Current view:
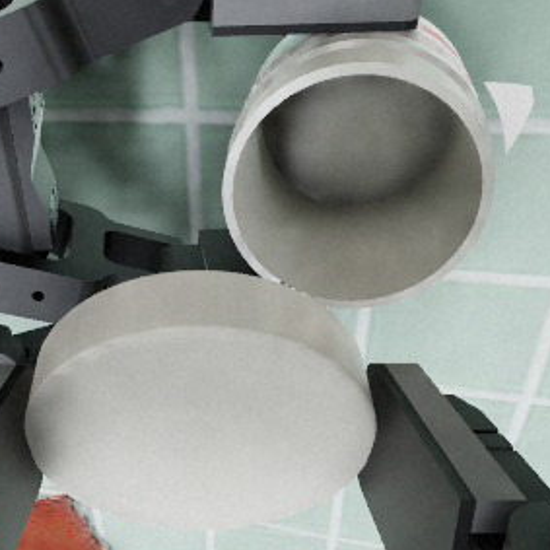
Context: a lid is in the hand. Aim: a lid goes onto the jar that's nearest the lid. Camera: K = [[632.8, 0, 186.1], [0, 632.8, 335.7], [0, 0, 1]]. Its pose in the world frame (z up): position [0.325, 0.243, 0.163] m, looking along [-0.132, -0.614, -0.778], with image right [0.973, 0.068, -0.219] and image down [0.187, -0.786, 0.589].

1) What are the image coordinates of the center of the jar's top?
[351, 200]

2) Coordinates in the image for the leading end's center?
[199, 391]

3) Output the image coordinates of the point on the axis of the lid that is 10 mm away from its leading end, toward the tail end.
[199, 442]

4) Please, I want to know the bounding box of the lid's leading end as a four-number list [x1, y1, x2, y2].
[36, 268, 363, 476]

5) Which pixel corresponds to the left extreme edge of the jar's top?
[221, 178]

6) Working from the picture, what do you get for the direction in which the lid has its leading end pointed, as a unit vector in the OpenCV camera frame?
[0.01, -0.73, 0.69]

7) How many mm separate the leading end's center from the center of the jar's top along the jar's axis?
30.5 mm

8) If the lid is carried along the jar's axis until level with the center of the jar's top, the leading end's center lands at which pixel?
[230, 292]

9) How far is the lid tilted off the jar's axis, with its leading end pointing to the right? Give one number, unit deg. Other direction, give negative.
-12

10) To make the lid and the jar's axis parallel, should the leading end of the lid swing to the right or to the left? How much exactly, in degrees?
Right, 12°

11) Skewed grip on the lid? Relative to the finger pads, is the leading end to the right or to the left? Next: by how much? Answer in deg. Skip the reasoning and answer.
0°

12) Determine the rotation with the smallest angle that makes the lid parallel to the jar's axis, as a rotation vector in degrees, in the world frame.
[-9, -12, 0]

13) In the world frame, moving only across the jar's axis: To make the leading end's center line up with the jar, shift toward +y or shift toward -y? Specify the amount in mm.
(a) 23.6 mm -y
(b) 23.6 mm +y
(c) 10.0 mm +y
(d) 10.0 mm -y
b

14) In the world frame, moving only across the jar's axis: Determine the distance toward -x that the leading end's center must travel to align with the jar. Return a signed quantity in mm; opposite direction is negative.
-19.0

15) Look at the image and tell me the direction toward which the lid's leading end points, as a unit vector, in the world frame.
[-0.21, 0.15, -0.96]

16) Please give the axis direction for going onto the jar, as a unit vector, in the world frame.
[0.00, 0.00, -1.00]

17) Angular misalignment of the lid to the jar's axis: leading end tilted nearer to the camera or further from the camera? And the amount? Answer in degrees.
Nearer, 9°

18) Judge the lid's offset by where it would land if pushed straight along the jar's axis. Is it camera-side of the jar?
No.

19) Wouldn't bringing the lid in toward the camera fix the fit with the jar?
Yes
